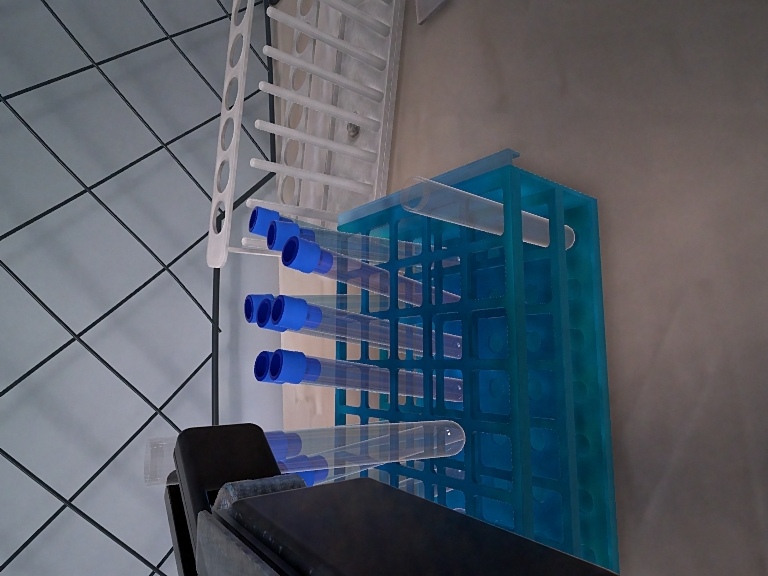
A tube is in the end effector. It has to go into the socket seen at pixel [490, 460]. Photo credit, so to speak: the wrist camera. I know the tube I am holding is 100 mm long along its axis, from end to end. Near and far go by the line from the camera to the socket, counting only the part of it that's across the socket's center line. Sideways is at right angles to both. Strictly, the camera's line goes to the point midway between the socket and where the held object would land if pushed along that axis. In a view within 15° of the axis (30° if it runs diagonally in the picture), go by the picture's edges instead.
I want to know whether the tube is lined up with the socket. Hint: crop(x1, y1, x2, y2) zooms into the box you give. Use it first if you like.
crop(380, 320, 610, 550)
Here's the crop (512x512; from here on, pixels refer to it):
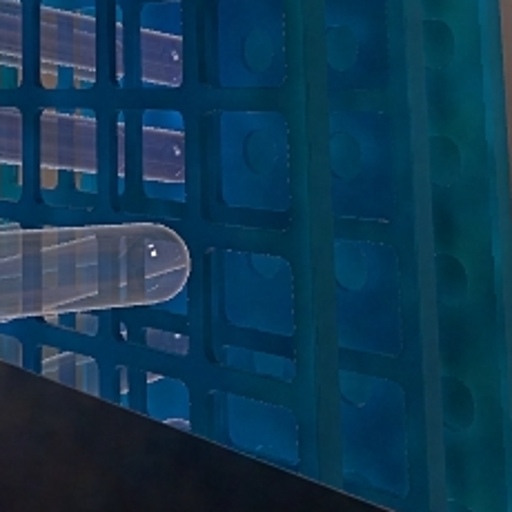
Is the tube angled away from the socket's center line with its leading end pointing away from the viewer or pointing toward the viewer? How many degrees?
toward, 8°
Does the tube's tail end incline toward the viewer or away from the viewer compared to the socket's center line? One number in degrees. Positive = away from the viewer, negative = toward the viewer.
+8
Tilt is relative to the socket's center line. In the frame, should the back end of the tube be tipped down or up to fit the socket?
down
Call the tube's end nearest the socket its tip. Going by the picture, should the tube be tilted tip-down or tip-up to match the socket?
tip-up
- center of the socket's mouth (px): [246, 312]
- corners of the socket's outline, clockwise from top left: [201, 246], [291, 259], [295, 385], [203, 363]
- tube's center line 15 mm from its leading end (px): [103, 266]
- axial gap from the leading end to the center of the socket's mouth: 12.9 mm
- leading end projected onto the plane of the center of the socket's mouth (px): [234, 252]
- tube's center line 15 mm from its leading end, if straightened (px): [112, 270]
